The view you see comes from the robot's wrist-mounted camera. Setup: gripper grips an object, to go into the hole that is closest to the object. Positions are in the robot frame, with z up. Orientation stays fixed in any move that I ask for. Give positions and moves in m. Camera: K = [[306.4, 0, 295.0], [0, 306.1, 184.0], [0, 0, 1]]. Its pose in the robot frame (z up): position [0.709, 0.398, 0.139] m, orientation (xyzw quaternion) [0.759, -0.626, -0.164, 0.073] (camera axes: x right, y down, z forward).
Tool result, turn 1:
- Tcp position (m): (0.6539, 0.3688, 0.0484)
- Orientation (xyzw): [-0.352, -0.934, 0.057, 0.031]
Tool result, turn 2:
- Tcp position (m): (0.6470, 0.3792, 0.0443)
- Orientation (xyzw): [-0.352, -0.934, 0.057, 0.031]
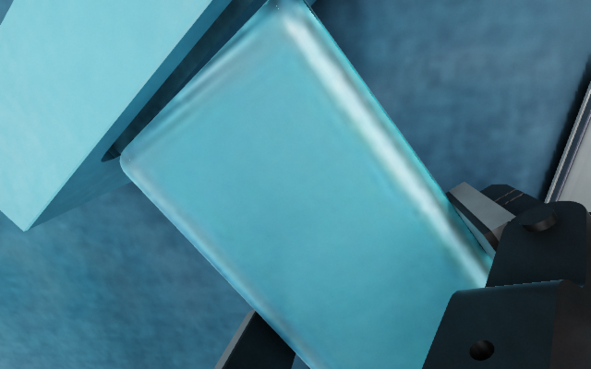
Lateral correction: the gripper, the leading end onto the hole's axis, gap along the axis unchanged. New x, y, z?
(0.6474, 0.3789, 0.0468)

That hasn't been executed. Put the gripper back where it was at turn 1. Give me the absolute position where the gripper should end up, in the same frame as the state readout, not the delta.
(0.6539, 0.3688, 0.0484)

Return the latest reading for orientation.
[-0.352, -0.934, 0.057, 0.031]
